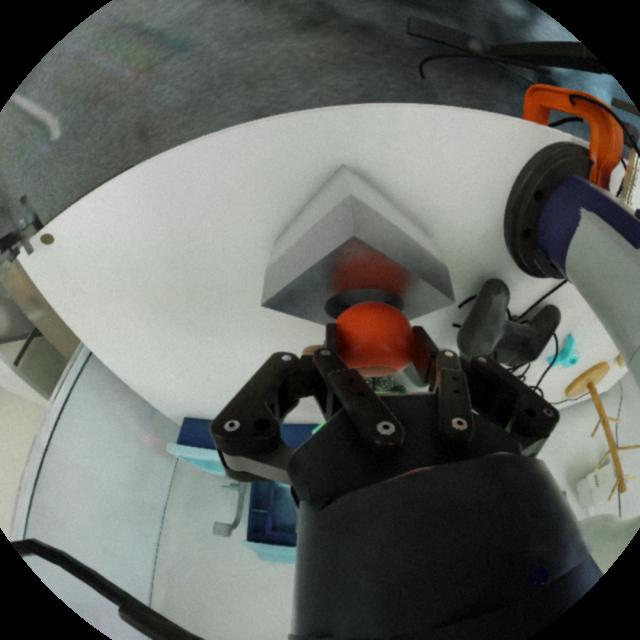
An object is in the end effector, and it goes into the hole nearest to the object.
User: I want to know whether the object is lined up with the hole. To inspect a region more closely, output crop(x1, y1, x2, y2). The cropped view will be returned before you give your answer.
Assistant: crop(280, 250, 470, 440)
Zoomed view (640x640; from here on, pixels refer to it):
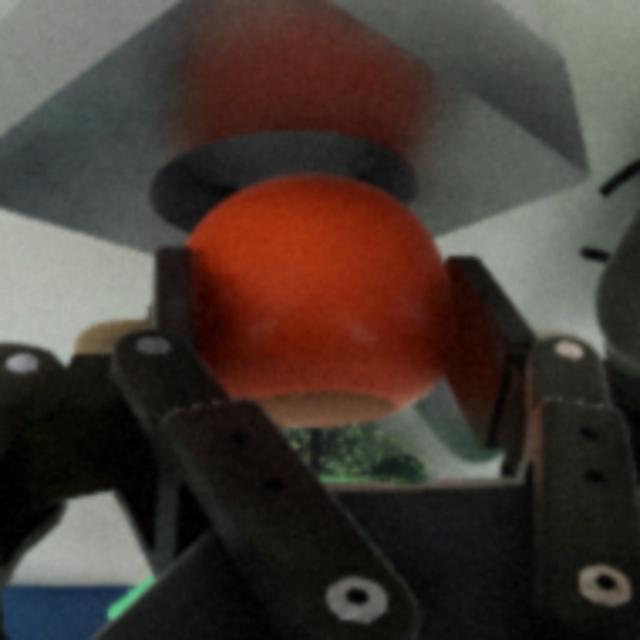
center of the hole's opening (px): (284, 196)
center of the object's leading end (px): (307, 206)
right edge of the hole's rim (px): (418, 189)
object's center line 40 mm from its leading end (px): (312, 392)
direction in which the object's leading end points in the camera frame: [0.04, -0.91, 0.41]
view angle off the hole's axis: 65°
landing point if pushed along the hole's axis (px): (306, 203)
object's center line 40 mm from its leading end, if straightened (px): (316, 393)
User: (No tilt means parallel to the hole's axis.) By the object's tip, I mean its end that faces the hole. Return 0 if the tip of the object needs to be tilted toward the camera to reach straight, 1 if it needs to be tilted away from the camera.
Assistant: 0
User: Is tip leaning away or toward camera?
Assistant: away
